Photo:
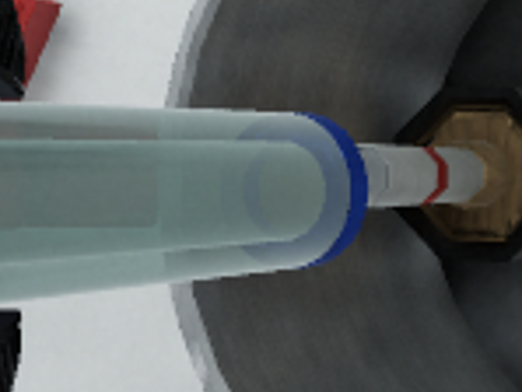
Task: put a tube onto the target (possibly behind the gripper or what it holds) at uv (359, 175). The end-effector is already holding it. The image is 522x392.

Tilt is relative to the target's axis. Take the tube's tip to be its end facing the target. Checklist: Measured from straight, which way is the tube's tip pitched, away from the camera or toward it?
The tip is pitched 11.3° toward the camera.
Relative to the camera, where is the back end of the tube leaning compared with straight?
Away from the camera
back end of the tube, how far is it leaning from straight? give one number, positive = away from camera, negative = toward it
+11.3°
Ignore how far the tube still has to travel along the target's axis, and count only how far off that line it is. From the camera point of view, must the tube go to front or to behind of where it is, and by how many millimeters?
To front, 5.8 mm
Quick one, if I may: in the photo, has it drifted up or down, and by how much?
Down, 2.3 mm
